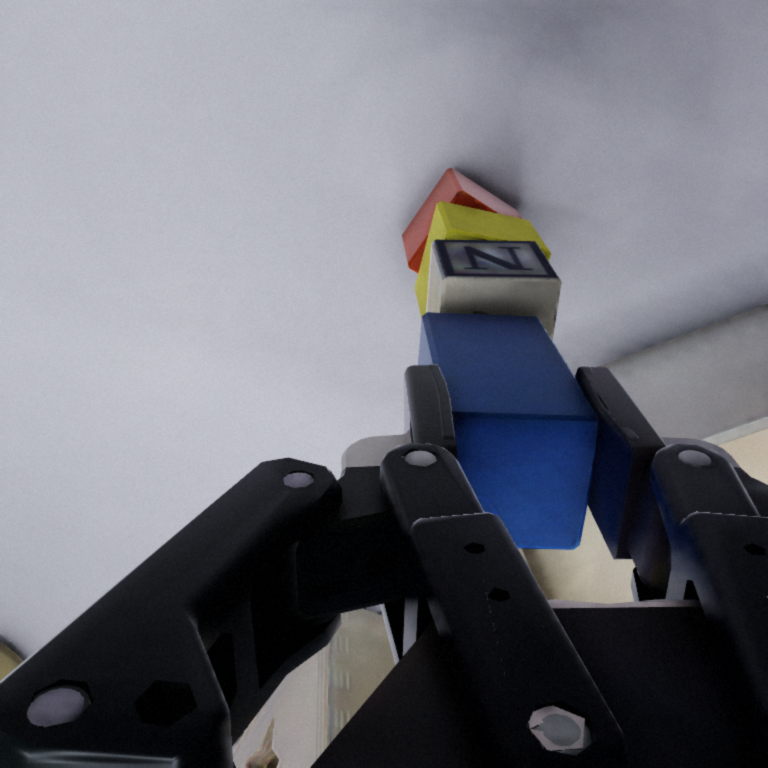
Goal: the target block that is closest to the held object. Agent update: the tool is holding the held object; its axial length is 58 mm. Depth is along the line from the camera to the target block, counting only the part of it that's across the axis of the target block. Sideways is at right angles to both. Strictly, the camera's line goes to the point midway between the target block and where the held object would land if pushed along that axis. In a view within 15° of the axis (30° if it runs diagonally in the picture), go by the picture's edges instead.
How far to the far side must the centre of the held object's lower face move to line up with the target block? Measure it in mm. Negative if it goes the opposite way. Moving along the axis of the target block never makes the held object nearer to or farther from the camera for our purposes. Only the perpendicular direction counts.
-5.2
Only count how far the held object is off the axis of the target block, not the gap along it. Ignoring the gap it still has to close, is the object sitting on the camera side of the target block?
No
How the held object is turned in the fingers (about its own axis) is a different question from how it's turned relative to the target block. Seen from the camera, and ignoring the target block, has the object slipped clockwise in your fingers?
Yes
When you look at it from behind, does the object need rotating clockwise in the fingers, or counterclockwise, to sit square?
counterclockwise
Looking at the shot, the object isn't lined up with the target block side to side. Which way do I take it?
Right
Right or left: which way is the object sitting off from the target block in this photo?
left
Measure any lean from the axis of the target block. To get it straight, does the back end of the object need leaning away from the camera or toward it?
Away from the camera
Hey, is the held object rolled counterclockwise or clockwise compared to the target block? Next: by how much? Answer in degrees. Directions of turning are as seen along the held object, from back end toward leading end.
0.6° clockwise
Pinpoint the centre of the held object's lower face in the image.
(475, 368)
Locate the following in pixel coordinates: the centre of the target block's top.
(497, 332)
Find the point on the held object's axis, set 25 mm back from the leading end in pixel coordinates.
(489, 410)
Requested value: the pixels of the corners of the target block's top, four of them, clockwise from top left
(443, 275), (563, 278), (546, 385), (434, 384)
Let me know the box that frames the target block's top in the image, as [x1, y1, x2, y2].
[434, 275, 563, 385]
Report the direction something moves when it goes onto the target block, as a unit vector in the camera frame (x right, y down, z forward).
[-0.05, -0.48, 0.88]
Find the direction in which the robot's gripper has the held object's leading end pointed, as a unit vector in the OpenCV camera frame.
[-0.03, -0.40, 0.92]
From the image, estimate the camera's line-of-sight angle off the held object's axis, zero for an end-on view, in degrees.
23.7
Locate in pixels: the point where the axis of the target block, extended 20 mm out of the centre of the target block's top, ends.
(511, 369)
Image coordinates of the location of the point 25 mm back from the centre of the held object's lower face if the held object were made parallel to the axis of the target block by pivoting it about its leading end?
(491, 419)
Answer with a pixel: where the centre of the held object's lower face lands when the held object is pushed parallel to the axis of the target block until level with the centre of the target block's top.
(472, 360)
